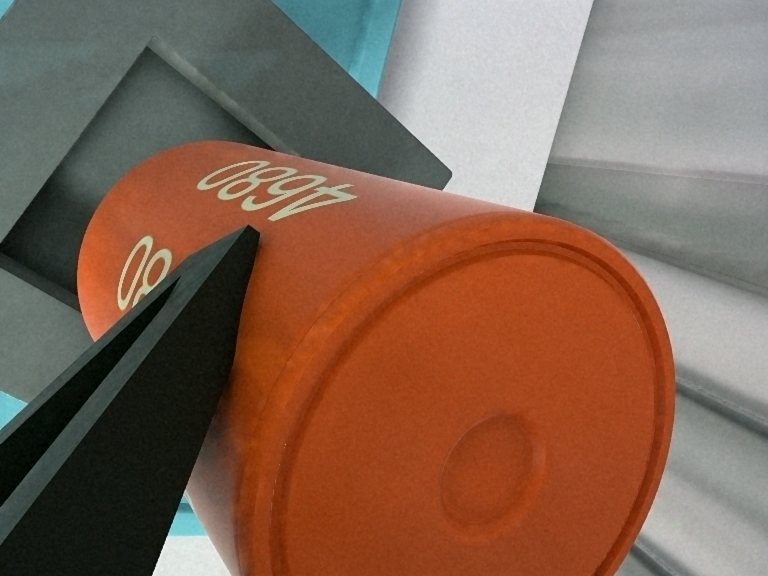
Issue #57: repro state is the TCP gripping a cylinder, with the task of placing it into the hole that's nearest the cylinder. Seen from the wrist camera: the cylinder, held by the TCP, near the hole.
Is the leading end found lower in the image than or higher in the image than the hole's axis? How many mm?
lower, 6 mm
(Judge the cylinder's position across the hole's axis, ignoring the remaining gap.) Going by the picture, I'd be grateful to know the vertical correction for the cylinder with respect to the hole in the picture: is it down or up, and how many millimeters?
Up, 6 mm
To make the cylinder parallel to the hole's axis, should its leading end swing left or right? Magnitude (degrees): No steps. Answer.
right, 1.0°
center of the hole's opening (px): (185, 223)
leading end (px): (216, 273)
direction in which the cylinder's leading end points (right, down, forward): [-0.49, -0.24, 0.84]
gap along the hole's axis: 20 mm
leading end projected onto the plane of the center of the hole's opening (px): (187, 251)
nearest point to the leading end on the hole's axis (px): (213, 241)
